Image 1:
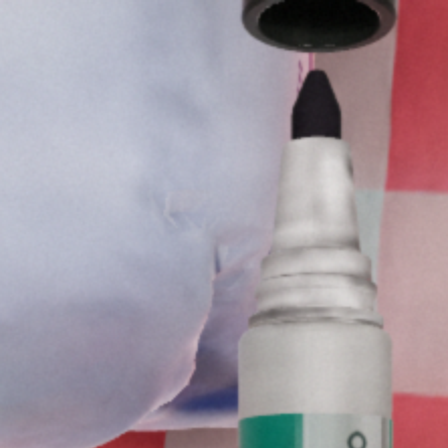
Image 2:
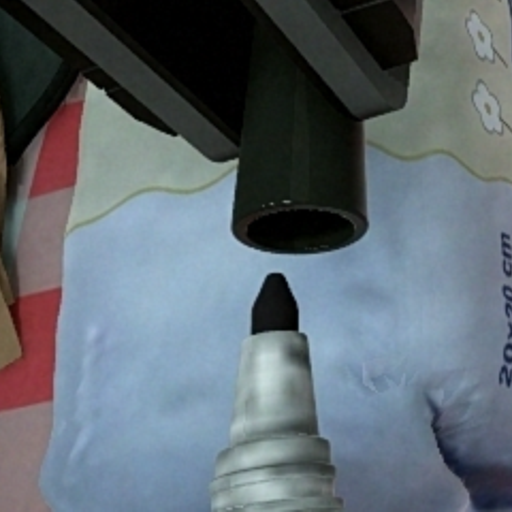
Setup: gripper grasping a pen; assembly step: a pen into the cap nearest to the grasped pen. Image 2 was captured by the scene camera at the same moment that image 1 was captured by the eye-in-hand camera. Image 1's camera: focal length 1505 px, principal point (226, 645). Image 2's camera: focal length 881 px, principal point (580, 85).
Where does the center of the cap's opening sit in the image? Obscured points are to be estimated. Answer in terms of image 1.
(318, 23)

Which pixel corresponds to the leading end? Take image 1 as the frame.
(316, 71)

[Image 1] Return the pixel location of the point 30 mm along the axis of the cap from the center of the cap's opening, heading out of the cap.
(313, 309)

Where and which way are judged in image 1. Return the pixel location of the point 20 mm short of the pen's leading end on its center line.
(315, 269)

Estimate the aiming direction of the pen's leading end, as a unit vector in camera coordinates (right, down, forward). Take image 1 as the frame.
[0.00, -1.00, -0.04]

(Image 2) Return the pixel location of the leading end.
(275, 274)

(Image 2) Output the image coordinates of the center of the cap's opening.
(301, 231)

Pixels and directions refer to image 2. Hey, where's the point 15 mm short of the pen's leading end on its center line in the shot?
(274, 408)

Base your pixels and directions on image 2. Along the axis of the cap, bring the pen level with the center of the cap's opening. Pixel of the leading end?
(277, 219)

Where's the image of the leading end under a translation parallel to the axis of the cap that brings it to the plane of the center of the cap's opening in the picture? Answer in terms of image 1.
(317, 4)

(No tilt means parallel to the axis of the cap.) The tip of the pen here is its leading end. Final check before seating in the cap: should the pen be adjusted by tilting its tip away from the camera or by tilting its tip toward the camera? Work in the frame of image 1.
It should be adjusted by tilting its tip 2° away from the camera.

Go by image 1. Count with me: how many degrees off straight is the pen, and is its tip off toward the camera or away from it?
2 degrees, toward the camera.

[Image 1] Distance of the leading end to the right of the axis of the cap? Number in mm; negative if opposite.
0

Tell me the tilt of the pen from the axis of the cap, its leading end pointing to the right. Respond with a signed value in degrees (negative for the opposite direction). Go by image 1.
-1

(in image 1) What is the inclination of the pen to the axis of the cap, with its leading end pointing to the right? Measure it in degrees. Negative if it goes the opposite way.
-1

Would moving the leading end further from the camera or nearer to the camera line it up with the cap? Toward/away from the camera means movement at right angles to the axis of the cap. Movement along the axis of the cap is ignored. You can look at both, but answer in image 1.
further

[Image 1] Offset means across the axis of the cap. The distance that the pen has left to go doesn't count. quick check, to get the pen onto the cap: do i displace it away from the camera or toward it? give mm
away from the camera, 5 mm
